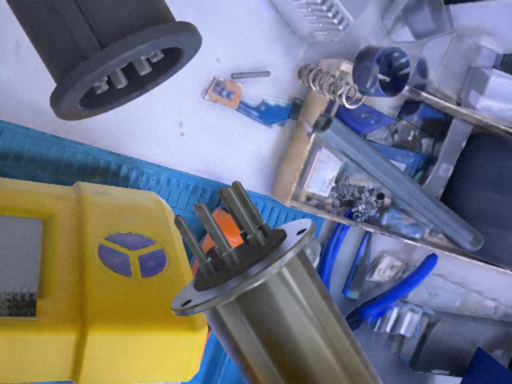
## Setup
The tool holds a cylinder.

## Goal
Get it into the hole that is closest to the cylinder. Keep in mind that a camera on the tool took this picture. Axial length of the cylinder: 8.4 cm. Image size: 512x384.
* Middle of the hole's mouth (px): (132, 80)
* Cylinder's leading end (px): (204, 199)
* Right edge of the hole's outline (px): (183, 52)
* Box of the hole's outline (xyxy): [79, 48, 182, 109]
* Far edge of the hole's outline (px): (139, 91)
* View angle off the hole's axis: 76°
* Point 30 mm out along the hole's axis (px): (215, 219)
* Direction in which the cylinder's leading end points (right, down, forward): [-0.51, -0.86, -0.08]
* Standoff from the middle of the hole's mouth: 25.4 mm
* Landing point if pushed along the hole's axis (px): (127, 70)
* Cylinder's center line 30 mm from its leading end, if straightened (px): (290, 345)

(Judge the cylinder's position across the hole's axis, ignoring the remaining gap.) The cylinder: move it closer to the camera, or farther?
Farther

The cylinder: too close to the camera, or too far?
Too close

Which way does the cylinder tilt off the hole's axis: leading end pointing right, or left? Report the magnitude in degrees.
Left, 1°

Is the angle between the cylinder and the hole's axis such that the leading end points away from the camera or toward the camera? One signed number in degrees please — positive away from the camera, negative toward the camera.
-1
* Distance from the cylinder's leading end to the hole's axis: 7.4 mm
